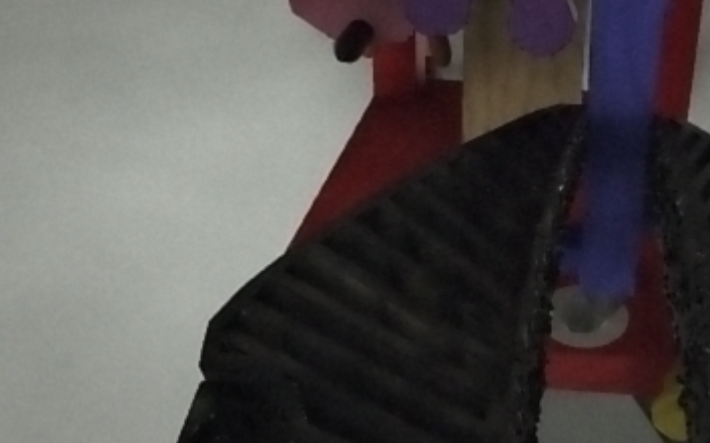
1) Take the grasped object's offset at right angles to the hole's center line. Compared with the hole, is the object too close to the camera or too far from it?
Too close
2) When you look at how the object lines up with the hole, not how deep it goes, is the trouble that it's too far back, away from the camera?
No
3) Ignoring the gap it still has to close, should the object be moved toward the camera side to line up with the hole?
No
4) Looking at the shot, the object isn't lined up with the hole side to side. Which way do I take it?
Left
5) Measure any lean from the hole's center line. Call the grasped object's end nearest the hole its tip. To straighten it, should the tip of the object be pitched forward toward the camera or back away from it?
The tip should be pitched forward toward the camera.
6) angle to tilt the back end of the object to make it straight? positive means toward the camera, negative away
-14°
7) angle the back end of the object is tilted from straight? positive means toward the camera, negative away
+14°
